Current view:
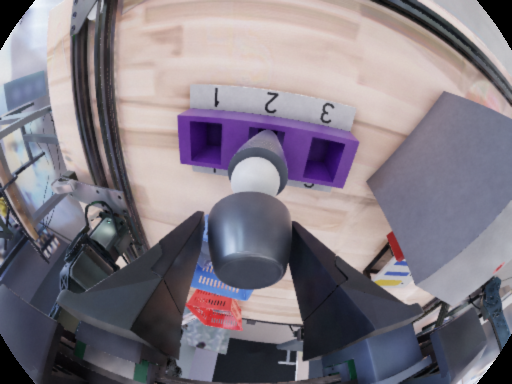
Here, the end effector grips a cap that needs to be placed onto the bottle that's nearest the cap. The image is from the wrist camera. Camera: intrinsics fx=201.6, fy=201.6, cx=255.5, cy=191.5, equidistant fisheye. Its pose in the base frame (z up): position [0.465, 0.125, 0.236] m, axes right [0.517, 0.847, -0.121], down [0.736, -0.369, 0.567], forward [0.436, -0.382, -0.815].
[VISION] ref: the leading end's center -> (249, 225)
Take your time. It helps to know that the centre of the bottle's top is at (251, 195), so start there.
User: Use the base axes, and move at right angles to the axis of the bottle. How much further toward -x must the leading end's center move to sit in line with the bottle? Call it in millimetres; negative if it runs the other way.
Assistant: 3
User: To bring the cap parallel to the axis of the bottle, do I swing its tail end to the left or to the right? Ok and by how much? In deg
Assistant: Left, 8.7 deg
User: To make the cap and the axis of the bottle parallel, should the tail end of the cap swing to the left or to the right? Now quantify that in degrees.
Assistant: Left, 8.7 deg
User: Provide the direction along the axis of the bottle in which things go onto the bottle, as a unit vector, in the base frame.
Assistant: [0.00, 0.00, -1.00]
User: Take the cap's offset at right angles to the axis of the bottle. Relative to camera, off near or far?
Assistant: Far
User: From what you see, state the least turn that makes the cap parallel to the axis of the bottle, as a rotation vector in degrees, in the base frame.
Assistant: [7, -5, 0]
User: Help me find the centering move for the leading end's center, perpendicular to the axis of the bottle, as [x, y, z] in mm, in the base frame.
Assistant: [-3.4, -0.3, 0.0]
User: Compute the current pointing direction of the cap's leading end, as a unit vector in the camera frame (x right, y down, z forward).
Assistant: [-0.03, -0.58, 0.81]
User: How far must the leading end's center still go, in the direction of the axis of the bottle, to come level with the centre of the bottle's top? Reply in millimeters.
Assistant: 23 mm
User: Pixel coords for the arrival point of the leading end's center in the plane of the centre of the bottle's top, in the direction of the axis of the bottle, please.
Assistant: (255, 199)
